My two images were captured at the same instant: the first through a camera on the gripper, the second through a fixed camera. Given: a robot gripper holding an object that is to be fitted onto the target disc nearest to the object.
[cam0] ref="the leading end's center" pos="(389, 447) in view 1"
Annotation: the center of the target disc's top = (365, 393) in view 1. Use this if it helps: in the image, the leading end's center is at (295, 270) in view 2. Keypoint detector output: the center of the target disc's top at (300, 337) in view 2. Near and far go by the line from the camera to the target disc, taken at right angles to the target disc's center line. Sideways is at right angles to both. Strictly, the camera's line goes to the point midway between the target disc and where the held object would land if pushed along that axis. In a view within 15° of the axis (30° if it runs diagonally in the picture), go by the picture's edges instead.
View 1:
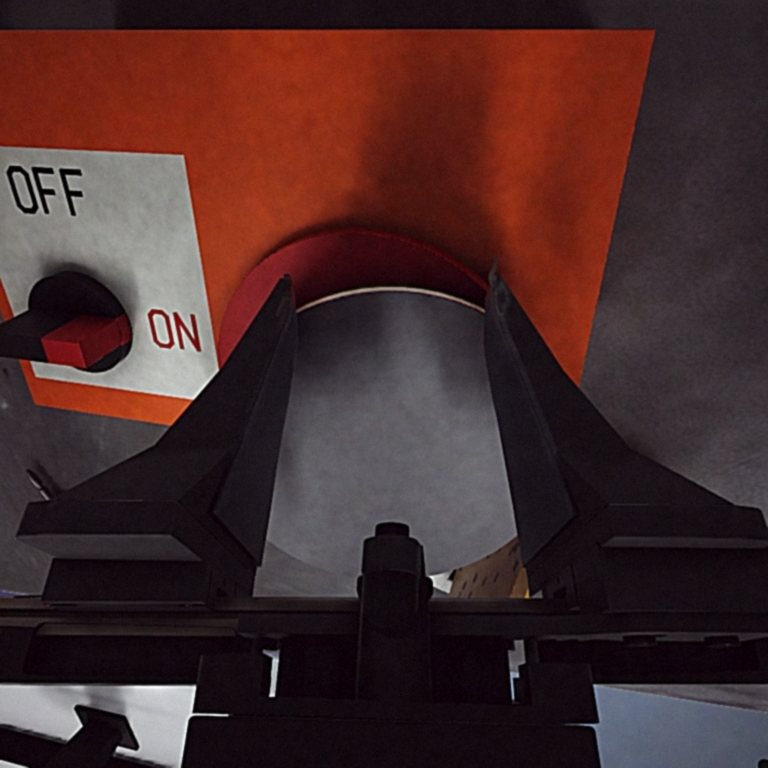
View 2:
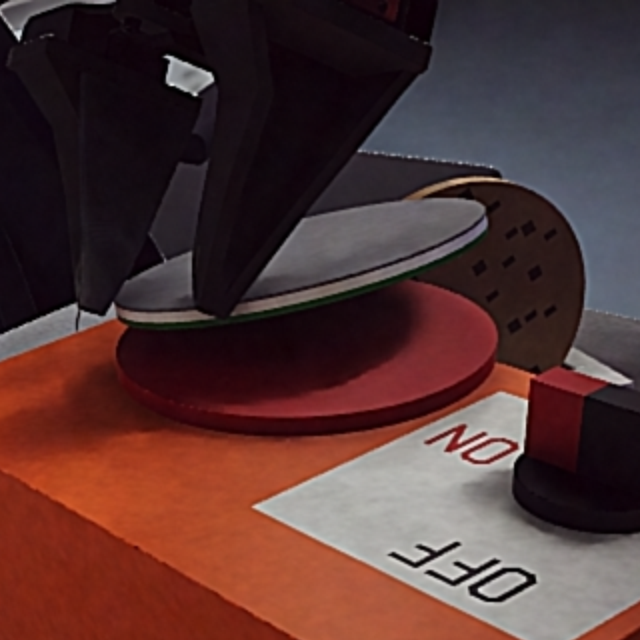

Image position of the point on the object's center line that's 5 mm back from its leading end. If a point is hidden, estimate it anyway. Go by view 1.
(389, 456)

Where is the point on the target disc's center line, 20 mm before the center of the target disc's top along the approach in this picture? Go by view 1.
(349, 424)

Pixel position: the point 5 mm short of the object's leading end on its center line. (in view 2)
(292, 254)

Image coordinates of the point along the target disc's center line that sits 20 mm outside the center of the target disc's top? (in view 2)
(300, 274)

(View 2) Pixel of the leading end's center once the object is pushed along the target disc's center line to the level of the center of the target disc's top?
(295, 317)

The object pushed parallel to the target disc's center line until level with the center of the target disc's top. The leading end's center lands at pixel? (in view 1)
(399, 421)

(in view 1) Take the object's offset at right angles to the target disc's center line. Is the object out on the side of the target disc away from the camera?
Yes

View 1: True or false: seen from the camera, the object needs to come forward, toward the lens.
True

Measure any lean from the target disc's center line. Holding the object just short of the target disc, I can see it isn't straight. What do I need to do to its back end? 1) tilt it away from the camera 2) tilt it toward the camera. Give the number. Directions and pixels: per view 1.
1

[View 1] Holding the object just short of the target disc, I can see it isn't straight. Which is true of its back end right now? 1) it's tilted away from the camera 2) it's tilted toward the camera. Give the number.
2

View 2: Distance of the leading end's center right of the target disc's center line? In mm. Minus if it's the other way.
-1.5

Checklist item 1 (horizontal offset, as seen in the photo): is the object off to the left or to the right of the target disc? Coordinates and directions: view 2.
Left
